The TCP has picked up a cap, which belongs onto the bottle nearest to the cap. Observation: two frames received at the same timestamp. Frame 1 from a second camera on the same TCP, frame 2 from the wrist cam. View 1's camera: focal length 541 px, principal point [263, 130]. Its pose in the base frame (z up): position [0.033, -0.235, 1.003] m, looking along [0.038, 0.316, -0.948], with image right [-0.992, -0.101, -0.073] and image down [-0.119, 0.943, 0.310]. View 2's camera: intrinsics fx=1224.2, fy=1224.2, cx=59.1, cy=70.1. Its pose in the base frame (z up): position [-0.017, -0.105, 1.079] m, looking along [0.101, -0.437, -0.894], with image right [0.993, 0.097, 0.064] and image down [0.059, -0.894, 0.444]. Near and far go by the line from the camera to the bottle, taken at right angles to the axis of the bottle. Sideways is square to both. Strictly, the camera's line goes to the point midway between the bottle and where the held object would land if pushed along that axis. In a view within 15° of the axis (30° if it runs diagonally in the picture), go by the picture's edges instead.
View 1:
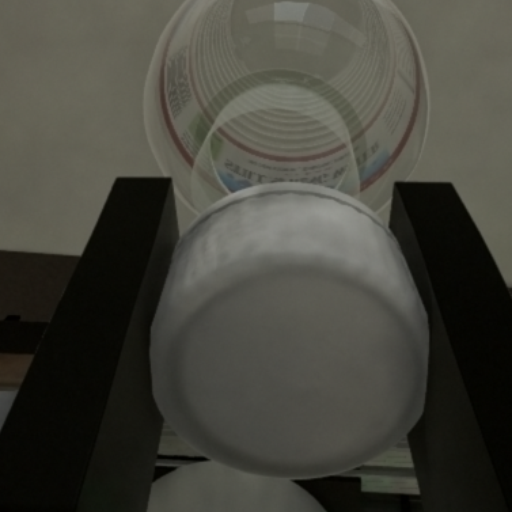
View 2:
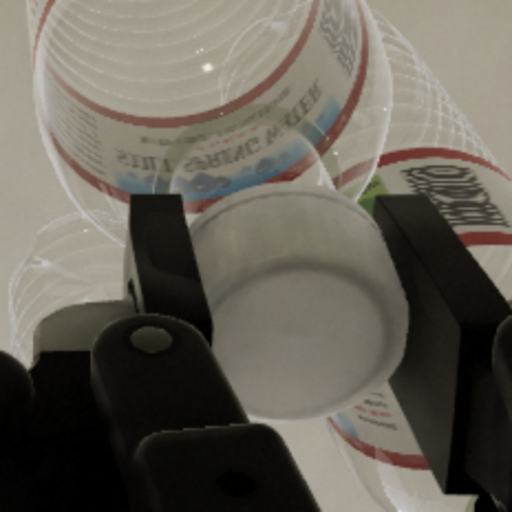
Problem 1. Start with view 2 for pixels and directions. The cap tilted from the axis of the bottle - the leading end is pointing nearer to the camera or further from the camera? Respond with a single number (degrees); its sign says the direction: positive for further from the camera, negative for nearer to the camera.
1

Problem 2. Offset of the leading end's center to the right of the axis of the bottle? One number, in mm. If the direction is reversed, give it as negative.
0.0

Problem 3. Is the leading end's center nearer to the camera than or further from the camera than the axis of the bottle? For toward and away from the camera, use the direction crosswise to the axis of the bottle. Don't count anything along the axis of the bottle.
nearer

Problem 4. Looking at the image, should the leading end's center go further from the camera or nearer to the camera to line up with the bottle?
further
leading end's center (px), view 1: [286, 287]
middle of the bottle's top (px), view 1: [278, 156]
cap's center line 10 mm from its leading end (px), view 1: [288, 344]
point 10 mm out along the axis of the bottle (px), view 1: [275, 179]
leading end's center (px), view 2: [277, 271]
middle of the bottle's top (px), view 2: [248, 192]
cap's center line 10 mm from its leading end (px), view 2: [291, 318]
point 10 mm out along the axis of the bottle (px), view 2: [261, 228]
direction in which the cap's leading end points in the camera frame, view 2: [-0.01, -0.44, 0.90]
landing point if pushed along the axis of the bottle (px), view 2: [235, 160]
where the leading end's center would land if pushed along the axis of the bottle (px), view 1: [292, 188]

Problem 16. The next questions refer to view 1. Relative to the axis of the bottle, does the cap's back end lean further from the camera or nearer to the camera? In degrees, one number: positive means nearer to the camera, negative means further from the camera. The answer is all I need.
0

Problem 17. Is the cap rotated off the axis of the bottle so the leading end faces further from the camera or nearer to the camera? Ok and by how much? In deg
0°

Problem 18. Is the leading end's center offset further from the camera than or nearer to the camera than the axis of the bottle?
further

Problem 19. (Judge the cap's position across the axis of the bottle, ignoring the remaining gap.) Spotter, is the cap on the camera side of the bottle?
No
